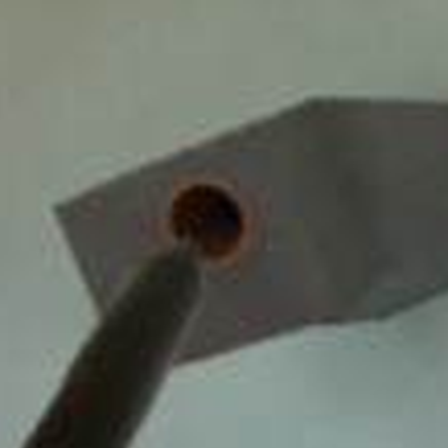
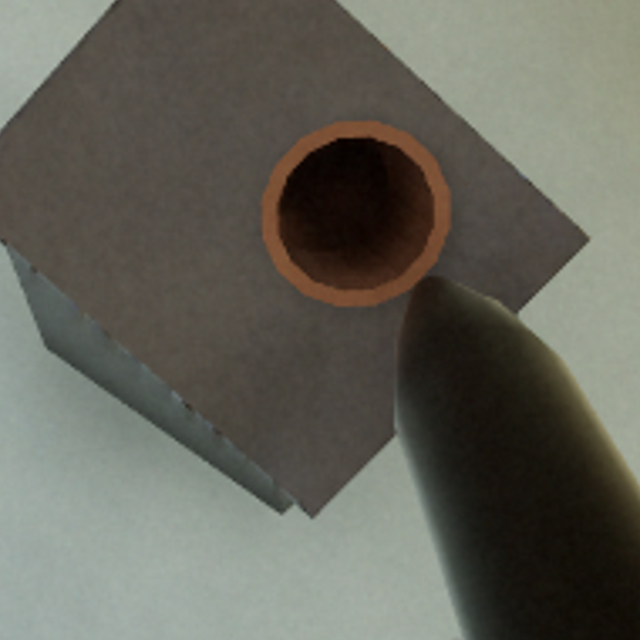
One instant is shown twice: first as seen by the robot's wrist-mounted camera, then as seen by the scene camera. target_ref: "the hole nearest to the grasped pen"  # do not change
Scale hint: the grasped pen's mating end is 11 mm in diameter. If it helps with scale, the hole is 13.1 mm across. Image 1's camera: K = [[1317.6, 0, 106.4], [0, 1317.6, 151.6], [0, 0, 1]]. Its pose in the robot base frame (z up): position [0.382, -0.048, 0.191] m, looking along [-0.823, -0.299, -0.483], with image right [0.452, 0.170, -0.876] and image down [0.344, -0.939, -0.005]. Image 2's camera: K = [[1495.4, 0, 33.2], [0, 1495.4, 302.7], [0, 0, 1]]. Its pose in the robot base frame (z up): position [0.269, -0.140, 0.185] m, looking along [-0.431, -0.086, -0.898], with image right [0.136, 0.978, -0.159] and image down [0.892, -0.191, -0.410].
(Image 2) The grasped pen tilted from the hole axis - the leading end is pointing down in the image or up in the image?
Up
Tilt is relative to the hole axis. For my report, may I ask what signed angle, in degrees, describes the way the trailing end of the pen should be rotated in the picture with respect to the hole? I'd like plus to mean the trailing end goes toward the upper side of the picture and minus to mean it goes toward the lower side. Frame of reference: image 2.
+12°
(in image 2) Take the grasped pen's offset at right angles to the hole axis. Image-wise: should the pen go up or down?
Up
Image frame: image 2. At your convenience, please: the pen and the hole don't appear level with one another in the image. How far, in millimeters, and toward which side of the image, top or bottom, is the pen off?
Toward the bottom, 4 mm
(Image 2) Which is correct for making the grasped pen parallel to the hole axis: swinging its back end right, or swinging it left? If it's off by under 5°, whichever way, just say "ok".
ok
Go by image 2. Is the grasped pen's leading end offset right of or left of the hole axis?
Right
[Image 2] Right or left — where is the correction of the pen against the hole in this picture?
Left
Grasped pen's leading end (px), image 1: (189, 246)
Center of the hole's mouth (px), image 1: (206, 222)
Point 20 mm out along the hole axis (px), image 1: (157, 254)
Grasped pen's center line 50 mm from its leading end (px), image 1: (101, 401)
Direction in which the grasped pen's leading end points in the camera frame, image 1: [0.27, -0.30, 0.91]
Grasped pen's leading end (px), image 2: (432, 295)
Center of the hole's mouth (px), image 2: (355, 214)
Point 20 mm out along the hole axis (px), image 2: (400, 252)
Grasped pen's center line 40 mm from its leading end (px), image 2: (581, 612)
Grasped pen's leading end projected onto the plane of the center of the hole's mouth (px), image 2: (388, 256)
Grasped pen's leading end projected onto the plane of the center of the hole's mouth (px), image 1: (231, 218)
